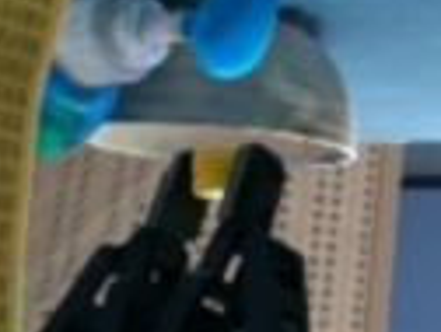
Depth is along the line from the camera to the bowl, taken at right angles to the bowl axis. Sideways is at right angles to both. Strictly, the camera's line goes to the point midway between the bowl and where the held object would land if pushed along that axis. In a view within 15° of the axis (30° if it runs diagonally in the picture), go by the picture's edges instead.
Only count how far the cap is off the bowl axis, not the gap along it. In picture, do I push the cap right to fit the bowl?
No
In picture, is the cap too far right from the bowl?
Yes
